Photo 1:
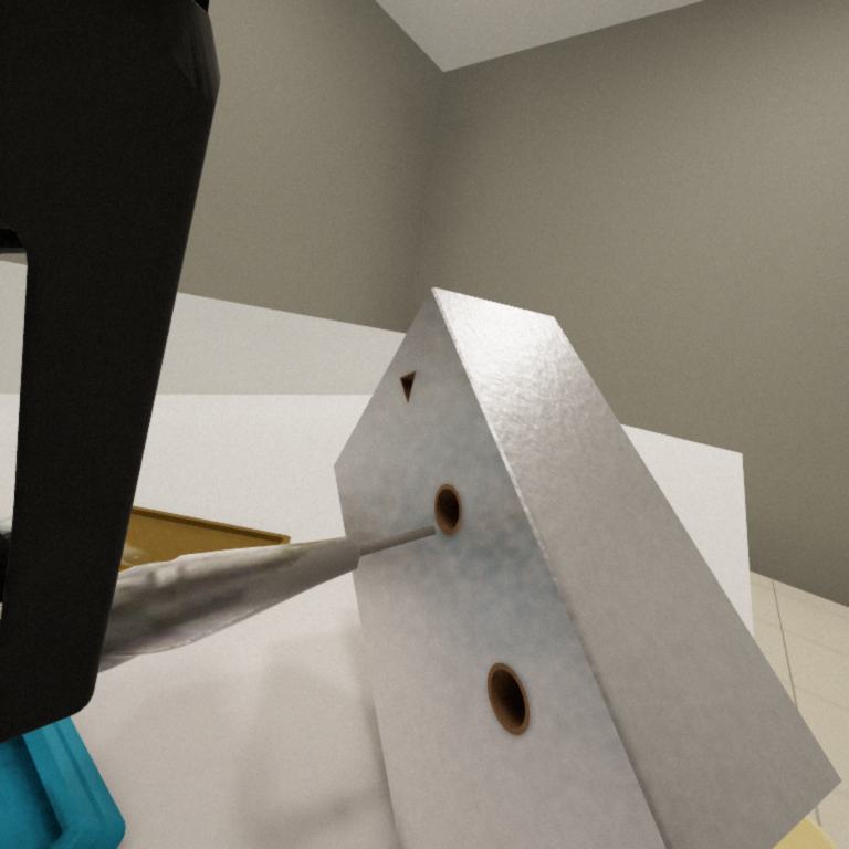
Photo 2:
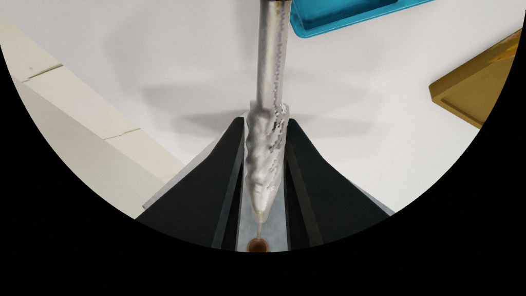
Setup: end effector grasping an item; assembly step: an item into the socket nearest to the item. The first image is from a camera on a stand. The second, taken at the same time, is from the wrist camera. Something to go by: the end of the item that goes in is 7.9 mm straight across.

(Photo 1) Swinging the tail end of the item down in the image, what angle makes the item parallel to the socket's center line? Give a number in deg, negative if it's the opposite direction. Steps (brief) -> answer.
Leading end at [433, 529]
50 mm back along its center line: [158, 605]
If it were straight, that would be at [154, 553]
The difference has a component of 55.6 px down in the image
At about 6.77 px/mm, that's 55.6 / 6.77 = 8.2 mm
Its tail end leans asin(8.2 / 50) = 9° that way, so its leading end points up in the image
So: -9

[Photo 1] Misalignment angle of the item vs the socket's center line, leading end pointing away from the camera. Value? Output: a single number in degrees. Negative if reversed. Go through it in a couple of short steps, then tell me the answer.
If it were straight, the item would be seen about 59° from end-on
It's seen about 65° from end-on
Its tail end leans 65 - 59 = 6° away from the camera, so its leading end points toward the camera
So: -6

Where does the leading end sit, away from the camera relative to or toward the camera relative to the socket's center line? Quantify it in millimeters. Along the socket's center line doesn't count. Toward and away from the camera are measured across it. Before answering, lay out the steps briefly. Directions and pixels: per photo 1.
Photo 1: leading end at [433, 529], socket at [447, 509]
Photo 2: leading end at [258, 237], socket at [257, 248]
Let g be the gap along the axis, d the offset away from photo 1's camera, and s the offset downward in photo 1
s ≈ 4.0 mm
In photo 1 it looks 3.2 mm out along the axis: 0.84 g + 0.55 d - 0.01 s = 3.2
In photo 2 it looks 0.2 mm across the axis (right is positive): 0.87 d - 0.5 s = 0.2
Solving: g = 2.2 mm, d = 2.5 mm
So: away, 2.5 mm

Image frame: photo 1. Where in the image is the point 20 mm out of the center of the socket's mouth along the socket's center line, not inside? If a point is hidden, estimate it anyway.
[358, 514]

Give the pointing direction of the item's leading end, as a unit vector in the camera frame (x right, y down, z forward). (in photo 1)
[0.88, -0.13, 0.45]

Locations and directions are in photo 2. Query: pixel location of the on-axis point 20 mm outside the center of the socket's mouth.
[258, 235]

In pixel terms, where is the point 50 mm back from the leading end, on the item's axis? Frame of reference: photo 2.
[262, 171]

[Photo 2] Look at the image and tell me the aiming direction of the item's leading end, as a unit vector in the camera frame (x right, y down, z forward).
[-0.04, 0.67, 0.74]

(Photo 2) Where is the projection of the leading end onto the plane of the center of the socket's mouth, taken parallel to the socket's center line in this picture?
[258, 238]

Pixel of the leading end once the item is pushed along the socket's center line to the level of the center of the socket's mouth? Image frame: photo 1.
[442, 529]
